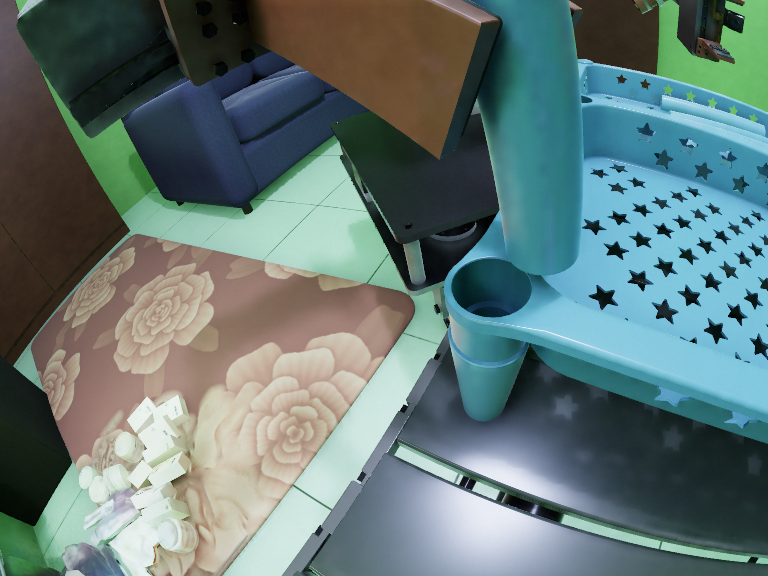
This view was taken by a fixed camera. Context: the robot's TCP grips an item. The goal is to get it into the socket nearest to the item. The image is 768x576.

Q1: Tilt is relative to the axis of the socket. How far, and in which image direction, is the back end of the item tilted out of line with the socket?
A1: 7° to the left
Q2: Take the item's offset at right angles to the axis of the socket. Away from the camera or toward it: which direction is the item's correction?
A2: Toward the camera.
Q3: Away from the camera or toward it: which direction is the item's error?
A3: Away from the camera.
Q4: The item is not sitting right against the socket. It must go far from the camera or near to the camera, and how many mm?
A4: Near to the camera, by 6 mm.
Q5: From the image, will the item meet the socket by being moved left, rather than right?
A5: Yes
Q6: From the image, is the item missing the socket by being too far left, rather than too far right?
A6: No
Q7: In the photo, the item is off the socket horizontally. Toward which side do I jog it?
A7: The left side
